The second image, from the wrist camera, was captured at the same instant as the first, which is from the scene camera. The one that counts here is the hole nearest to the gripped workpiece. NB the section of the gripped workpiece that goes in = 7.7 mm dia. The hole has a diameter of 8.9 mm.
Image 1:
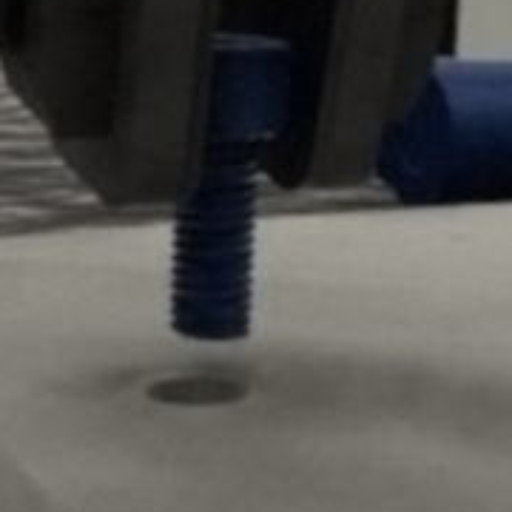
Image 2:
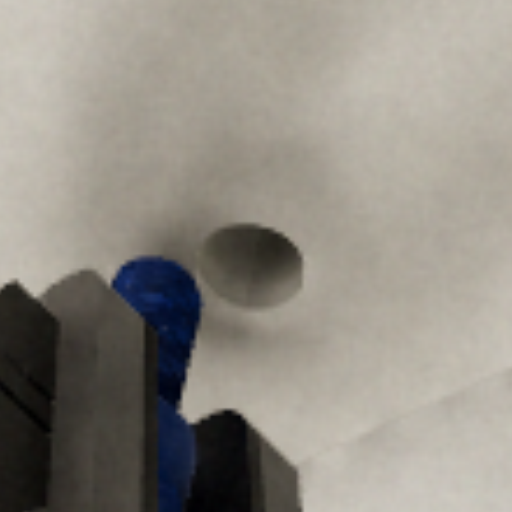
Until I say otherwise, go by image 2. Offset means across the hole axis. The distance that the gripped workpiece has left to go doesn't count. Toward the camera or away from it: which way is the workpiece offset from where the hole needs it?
Away
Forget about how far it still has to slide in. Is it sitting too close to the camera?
No
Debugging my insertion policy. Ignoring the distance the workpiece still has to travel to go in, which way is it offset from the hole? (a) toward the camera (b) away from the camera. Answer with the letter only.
b
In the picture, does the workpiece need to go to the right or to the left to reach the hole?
It needs to go to the right.
